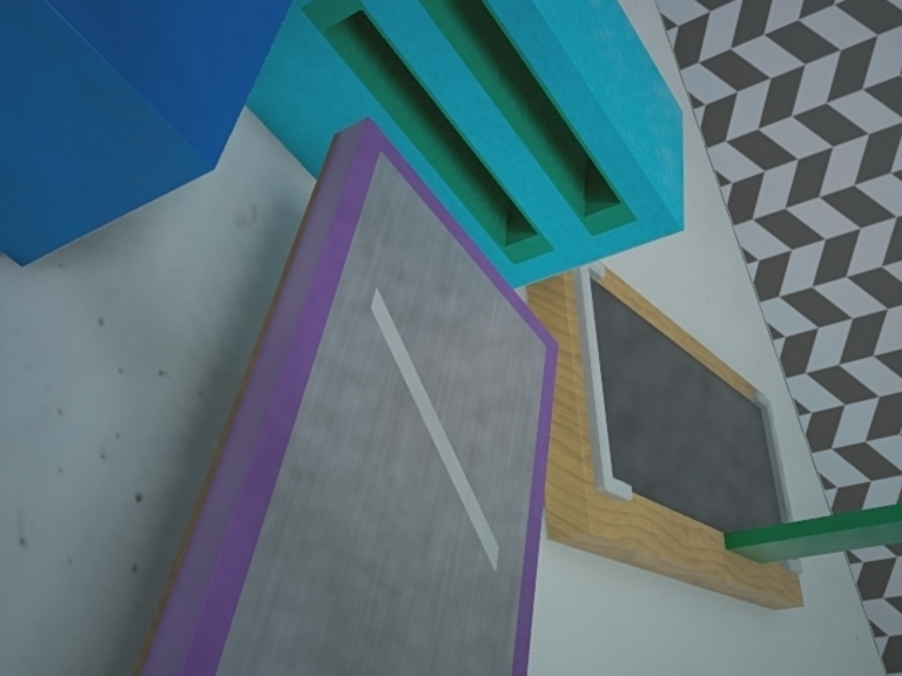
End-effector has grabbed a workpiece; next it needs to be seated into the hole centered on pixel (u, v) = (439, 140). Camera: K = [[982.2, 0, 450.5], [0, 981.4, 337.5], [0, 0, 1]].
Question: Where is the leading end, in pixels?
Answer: [455, 247]

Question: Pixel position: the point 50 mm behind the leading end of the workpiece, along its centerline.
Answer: [415, 440]

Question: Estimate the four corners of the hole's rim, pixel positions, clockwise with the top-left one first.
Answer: [323, 30], [361, 9], [538, 234], [503, 247]

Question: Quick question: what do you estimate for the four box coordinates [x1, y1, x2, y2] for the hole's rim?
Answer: [323, 9, 538, 247]

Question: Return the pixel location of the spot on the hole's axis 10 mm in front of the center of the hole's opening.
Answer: [433, 169]

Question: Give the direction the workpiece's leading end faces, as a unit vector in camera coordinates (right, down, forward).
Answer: [0.14, -0.73, 0.67]

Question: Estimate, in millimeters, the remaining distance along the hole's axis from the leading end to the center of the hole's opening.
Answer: 32.3 mm

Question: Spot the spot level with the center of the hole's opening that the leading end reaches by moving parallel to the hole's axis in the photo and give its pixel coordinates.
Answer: [474, 148]

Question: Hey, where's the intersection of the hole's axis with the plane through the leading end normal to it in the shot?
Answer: [417, 239]

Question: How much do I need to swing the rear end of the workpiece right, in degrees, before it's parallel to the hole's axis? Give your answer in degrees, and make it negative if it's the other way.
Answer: 1

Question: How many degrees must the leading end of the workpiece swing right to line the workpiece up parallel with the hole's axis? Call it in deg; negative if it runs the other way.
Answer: -1

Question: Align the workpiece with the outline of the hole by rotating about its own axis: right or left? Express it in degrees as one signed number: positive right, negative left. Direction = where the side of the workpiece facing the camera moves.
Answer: 1

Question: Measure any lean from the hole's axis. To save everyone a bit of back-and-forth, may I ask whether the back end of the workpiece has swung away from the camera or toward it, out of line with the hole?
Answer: Toward

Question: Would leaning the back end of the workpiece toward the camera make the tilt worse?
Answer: Yes

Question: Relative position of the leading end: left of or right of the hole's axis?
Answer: Right

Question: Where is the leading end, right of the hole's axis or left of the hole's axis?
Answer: Right

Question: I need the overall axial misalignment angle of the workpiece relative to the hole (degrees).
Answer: 3 degrees
